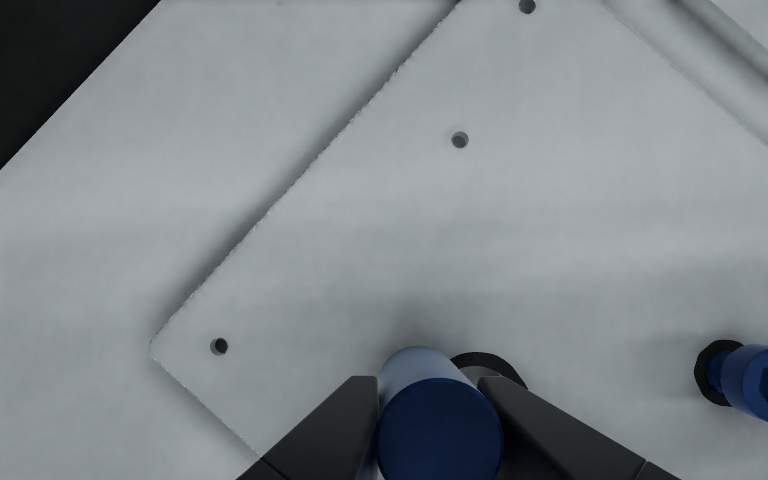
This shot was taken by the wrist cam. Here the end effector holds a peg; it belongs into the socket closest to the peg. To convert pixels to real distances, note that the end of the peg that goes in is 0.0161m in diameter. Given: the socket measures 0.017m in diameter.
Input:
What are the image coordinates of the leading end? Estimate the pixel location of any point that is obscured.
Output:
x=418, y=387

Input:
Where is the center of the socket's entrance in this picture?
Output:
x=475, y=411

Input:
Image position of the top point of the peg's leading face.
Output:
x=418, y=345

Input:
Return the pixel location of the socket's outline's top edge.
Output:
x=474, y=365

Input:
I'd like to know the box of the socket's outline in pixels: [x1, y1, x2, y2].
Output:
[430, 365, 519, 456]

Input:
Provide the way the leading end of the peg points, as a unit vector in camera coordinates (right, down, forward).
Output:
[0.00, 0.07, 1.00]

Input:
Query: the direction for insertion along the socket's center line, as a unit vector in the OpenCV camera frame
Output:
[-0.02, 0.06, 1.00]

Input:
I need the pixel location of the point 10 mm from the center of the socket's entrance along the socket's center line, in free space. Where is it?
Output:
x=482, y=420

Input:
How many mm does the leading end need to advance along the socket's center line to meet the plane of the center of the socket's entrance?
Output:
Can't tell exactly from nearly end-on: probably 0 to 13 mm. A side view would settle it.

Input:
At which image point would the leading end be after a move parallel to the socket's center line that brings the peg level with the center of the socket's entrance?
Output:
x=418, y=387

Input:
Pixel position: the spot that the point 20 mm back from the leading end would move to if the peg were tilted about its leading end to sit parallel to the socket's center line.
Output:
x=426, y=404

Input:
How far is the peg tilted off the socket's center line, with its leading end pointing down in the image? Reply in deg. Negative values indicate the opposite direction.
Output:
0

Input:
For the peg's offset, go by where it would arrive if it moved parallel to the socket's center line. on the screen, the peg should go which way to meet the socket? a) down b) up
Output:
a

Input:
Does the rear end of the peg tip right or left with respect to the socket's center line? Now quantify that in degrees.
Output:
1° left
